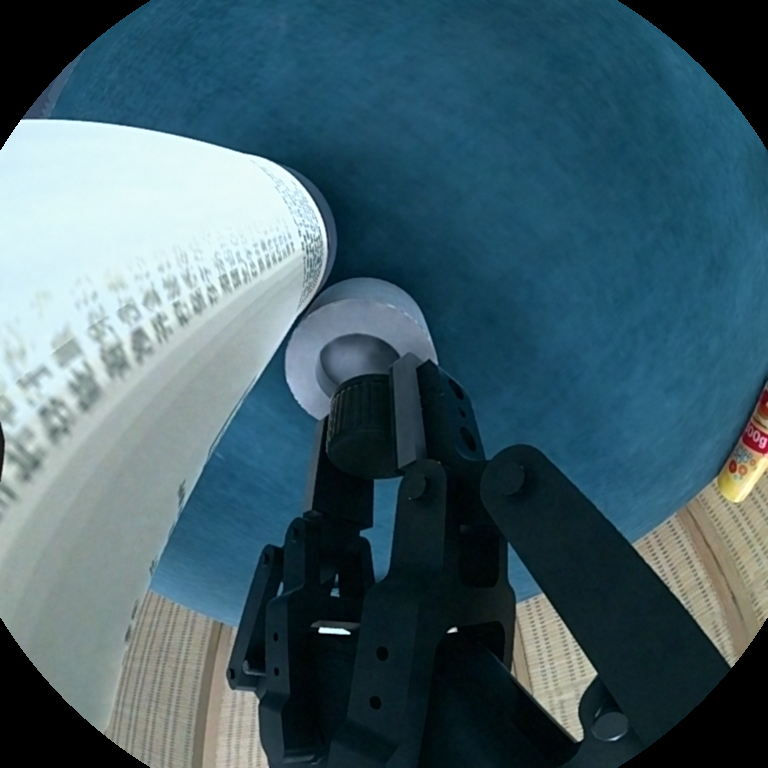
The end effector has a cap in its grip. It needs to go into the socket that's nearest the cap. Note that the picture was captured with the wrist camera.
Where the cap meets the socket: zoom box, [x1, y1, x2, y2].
[280, 300, 500, 520]
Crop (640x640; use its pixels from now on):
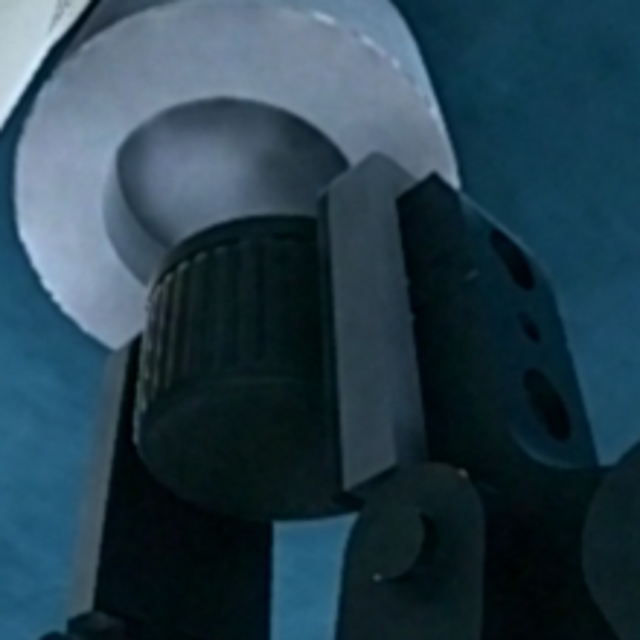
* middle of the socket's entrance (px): (232, 217)
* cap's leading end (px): (283, 310)
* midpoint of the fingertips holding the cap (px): (293, 338)
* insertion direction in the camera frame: [-0.01, -0.54, 0.84]
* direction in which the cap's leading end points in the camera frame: [-0.02, -0.70, 0.71]
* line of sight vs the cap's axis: 49°
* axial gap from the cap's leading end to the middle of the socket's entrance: 12.6 mm
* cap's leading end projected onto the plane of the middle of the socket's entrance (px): (284, 249)
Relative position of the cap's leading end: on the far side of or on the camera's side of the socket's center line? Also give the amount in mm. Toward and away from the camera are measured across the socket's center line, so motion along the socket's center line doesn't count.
4.2 mm to the far side
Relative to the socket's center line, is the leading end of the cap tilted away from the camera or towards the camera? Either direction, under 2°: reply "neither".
towards
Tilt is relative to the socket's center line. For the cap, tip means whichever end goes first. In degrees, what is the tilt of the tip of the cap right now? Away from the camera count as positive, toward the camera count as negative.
-12°
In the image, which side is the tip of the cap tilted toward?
Left
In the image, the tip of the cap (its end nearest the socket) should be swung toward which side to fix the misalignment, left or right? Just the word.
right
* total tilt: 12°
